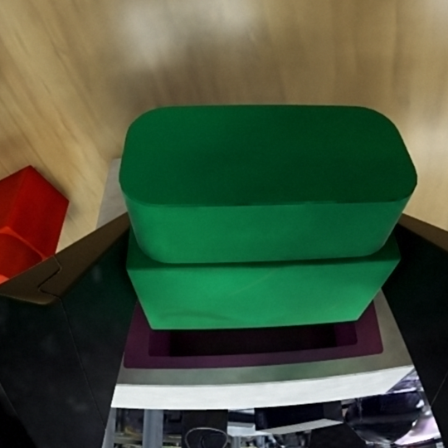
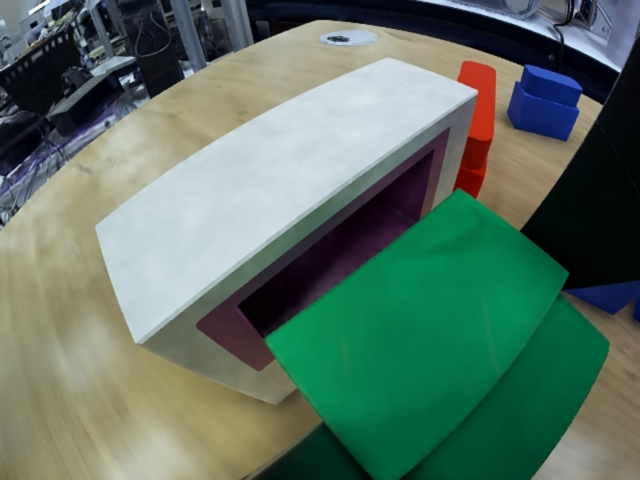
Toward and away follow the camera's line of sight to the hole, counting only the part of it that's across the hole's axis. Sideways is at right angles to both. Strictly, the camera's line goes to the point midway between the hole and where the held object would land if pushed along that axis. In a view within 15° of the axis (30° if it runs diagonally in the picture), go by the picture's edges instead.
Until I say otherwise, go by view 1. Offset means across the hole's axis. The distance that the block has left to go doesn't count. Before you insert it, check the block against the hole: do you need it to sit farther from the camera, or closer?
Closer

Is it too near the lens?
No

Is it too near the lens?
No

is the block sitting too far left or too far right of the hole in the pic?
too far right

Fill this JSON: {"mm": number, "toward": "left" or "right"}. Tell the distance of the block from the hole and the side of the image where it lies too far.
{"mm": 1, "toward": "right"}

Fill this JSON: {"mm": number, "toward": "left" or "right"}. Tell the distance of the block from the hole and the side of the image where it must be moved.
{"mm": 1, "toward": "left"}

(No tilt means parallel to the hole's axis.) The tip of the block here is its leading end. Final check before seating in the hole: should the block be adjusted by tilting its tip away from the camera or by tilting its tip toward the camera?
It should be adjusted by tilting its tip 2° toward the camera.

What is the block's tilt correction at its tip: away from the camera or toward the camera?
The tip needs 2° toward the camera.

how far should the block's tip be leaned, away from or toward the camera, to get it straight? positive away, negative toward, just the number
-2°

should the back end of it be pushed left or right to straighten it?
left
